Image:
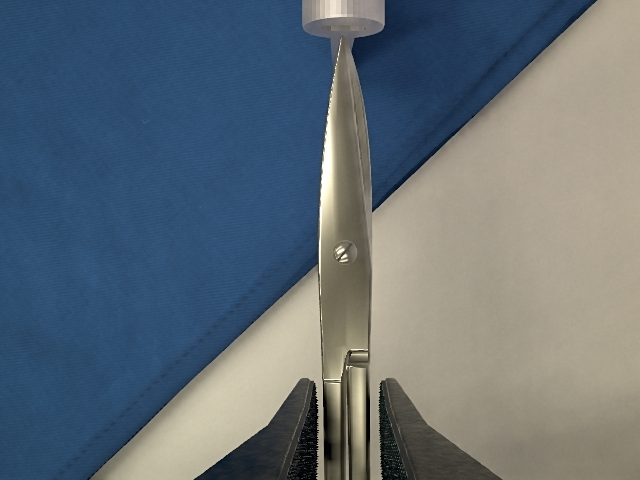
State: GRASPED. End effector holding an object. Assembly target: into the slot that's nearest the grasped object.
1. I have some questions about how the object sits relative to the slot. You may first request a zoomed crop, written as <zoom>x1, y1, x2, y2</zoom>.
<zoom>230, 0, 440, 210</zoom>
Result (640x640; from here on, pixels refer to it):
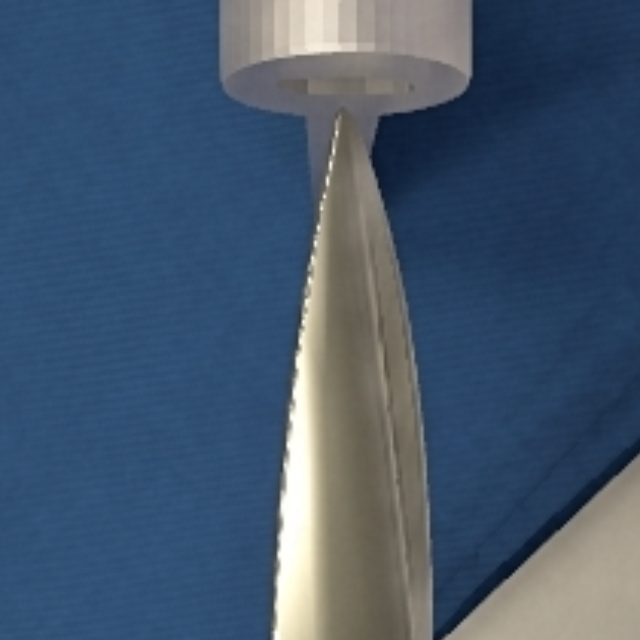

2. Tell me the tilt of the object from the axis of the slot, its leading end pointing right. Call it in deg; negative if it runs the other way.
0

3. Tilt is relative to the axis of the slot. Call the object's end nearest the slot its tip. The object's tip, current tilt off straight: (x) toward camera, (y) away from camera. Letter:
y
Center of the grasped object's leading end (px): (346, 110)
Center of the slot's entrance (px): (345, 85)
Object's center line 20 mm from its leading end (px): (349, 388)
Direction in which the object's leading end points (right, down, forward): [-0.01, -1.00, 0.08]
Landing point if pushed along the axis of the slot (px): (346, 86)
